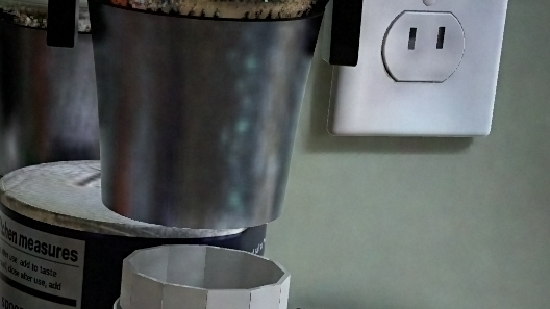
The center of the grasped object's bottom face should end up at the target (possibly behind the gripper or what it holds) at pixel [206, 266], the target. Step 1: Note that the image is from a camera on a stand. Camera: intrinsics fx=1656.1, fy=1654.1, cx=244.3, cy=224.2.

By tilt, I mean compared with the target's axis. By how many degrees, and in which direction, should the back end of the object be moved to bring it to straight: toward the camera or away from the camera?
2°, away from the camera
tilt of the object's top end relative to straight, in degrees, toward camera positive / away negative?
+2°
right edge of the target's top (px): (290, 273)
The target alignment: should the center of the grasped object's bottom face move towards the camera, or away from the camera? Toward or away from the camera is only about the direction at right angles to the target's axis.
towards
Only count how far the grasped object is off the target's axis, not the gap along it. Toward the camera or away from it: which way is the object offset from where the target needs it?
Away
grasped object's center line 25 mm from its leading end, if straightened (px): (200, 111)
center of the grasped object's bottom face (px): (192, 204)
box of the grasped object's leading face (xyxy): [101, 181, 283, 230]
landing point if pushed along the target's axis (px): (187, 259)
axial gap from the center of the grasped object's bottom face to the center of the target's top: 15.1 mm
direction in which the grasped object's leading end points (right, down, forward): [-0.07, 0.96, 0.27]
